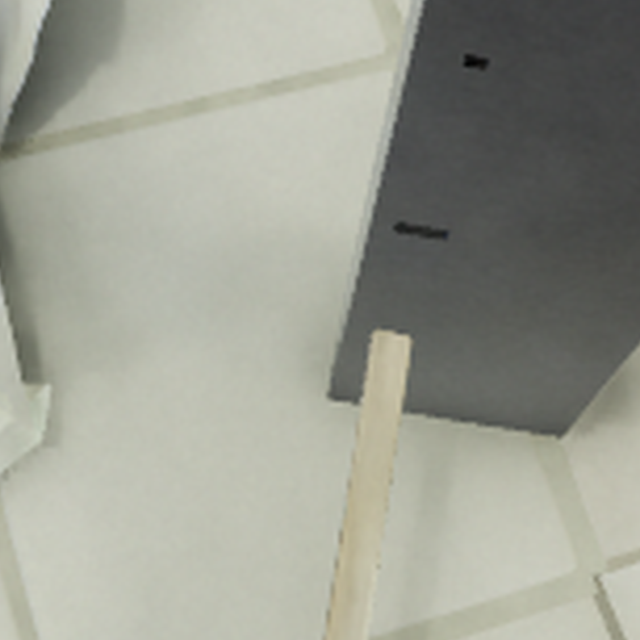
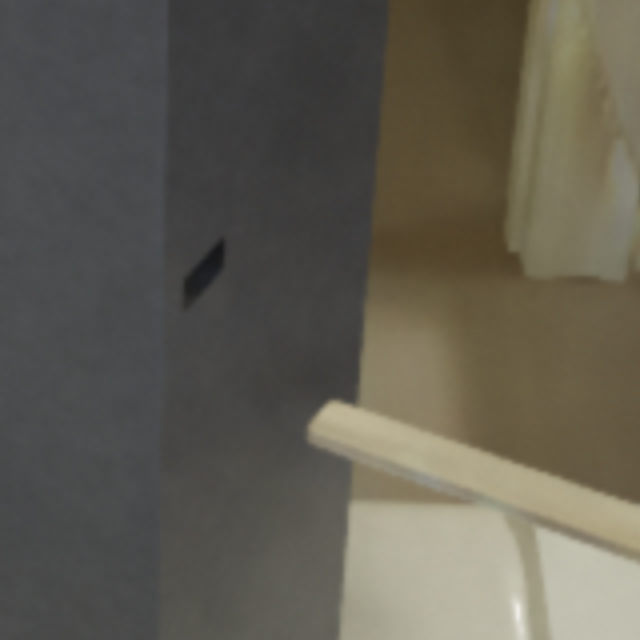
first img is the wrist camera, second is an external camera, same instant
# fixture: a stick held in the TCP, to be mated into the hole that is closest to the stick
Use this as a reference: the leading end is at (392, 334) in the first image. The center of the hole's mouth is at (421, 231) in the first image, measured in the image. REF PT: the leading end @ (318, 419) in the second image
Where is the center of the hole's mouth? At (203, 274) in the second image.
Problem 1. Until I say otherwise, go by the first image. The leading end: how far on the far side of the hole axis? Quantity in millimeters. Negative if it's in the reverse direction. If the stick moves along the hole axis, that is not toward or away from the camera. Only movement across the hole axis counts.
8.9
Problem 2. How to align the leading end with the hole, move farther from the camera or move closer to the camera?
Closer
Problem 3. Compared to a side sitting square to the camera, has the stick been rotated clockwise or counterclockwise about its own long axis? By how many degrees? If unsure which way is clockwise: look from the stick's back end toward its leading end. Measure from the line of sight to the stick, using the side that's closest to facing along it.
Unclear from this view: somewhere between 52° clockwise and 4° clockwise. I'd look again from closer, or from another side.
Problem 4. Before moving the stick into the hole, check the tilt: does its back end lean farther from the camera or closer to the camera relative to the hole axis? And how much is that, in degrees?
Farther, 1°
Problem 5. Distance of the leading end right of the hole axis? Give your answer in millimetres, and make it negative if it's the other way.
-1.7
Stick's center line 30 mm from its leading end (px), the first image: (354, 562)
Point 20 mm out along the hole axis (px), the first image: (399, 382)
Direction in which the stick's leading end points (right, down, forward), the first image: [0.15, -0.89, 0.43]
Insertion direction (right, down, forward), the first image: [0.14, -0.89, 0.44]
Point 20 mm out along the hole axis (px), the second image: (442, 356)
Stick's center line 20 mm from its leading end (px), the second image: (564, 515)
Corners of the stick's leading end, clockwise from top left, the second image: (333, 397), (331, 410), (302, 443), (304, 429)
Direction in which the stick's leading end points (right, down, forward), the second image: [-0.87, -0.25, 0.41]
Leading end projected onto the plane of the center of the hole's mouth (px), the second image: (194, 374)
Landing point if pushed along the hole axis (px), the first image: (404, 256)
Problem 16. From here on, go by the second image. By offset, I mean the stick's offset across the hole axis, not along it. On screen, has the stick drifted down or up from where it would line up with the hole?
Down
